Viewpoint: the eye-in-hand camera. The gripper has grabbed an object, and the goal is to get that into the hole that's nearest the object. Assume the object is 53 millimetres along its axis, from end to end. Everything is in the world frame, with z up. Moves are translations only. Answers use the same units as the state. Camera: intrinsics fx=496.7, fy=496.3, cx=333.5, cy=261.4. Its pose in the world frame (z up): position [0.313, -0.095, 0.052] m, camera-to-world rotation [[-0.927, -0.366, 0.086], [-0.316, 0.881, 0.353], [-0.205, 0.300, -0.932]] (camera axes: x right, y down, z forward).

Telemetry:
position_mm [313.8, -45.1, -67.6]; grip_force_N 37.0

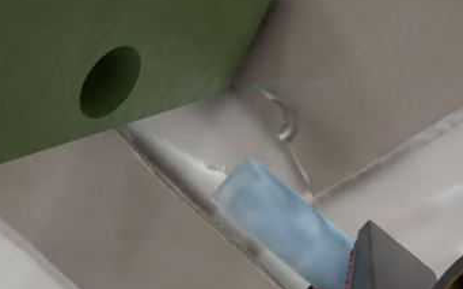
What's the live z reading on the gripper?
-67.6

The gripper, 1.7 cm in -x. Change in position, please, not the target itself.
[-17.0, 0.0, 0.0]
